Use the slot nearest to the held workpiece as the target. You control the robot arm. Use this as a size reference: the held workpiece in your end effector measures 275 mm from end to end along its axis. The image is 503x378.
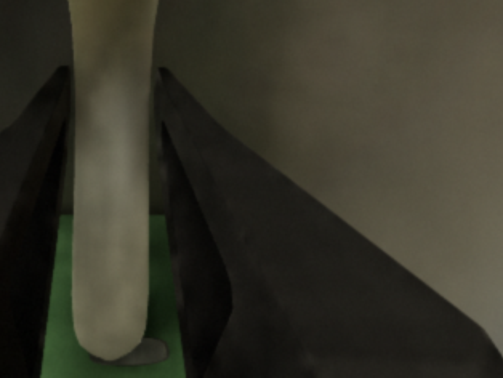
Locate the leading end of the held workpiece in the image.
[109, 347]
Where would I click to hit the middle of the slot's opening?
[129, 350]
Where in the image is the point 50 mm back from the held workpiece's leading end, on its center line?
[111, 234]
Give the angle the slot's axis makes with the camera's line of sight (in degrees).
38°
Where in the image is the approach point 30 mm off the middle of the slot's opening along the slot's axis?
[131, 277]
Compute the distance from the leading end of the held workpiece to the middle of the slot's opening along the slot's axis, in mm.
1.2 mm
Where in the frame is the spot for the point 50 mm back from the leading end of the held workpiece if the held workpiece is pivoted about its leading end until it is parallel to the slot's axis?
[111, 221]
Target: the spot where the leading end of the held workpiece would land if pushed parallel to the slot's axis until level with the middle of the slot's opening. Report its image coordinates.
[109, 349]
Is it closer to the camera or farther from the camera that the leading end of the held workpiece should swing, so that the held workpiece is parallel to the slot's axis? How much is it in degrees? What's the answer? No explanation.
closer, 6°
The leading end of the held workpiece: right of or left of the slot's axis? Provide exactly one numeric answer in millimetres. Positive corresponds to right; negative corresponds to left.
-7.0
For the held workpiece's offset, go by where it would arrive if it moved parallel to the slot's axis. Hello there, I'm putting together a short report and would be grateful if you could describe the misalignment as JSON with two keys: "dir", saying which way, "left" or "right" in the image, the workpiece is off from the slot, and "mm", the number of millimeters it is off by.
{"dir": "left", "mm": 7.0}
